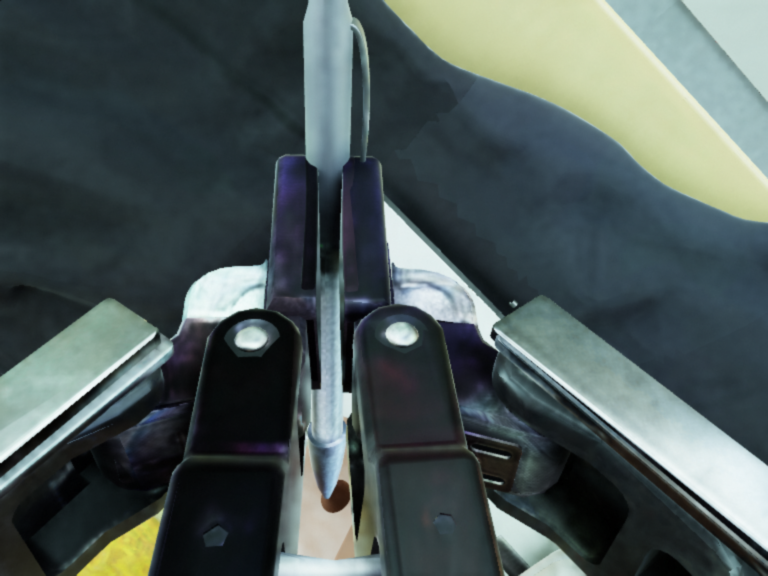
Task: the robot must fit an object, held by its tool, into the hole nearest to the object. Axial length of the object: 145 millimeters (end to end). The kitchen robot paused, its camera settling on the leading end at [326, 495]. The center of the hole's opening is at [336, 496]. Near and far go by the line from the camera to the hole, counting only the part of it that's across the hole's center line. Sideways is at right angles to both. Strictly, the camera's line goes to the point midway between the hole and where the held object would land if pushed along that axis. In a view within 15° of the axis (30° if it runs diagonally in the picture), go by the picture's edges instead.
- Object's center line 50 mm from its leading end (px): [327, 376]
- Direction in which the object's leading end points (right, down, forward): [-0.05, 0.72, 0.69]
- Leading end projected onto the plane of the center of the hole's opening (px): [329, 498]
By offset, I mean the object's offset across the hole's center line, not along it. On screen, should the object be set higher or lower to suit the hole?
higher
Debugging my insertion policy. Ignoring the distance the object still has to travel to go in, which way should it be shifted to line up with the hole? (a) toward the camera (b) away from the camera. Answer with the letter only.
a
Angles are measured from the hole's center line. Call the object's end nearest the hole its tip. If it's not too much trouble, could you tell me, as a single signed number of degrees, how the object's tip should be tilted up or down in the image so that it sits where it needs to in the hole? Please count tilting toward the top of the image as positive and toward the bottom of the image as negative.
+24°
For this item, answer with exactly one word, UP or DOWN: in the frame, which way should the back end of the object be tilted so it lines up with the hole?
DOWN
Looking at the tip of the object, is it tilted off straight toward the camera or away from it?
Away
